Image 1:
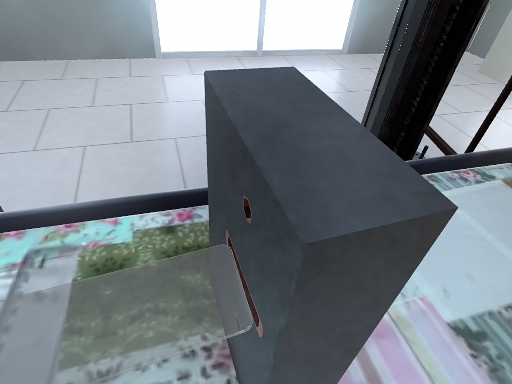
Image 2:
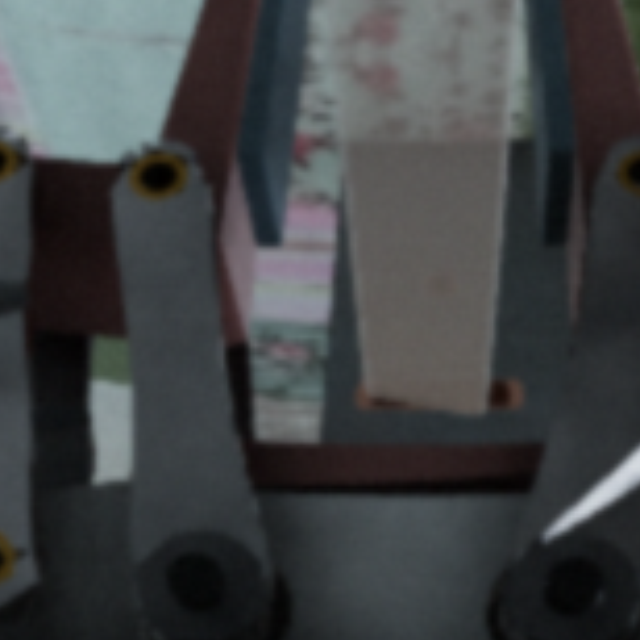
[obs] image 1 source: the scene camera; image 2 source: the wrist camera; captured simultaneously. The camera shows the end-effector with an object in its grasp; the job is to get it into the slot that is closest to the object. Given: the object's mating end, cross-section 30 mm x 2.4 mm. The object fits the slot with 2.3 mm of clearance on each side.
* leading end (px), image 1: [241, 282]
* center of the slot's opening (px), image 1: [241, 278]
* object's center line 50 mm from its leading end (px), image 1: [75, 330]
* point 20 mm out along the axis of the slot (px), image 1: [182, 293]
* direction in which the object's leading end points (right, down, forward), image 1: [0.95, -0.21, 0.23]
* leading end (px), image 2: [425, 404]
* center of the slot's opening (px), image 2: [439, 394]
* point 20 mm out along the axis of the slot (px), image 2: [438, 364]
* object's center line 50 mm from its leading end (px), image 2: [423, 304]
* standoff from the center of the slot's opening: 1 mm
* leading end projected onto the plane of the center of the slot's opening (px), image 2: [425, 405]
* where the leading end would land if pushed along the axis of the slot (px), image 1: [245, 281]

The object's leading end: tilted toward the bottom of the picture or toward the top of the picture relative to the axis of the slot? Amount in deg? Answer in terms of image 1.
up, 2°

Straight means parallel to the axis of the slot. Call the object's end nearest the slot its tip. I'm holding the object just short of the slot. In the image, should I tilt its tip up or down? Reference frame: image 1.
Down

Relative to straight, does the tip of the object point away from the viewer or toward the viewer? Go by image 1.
toward

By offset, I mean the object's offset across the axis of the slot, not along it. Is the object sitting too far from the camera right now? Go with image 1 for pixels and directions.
No

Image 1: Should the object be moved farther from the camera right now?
Yes

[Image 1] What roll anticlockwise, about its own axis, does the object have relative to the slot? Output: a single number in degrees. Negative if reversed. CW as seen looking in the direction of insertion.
-12
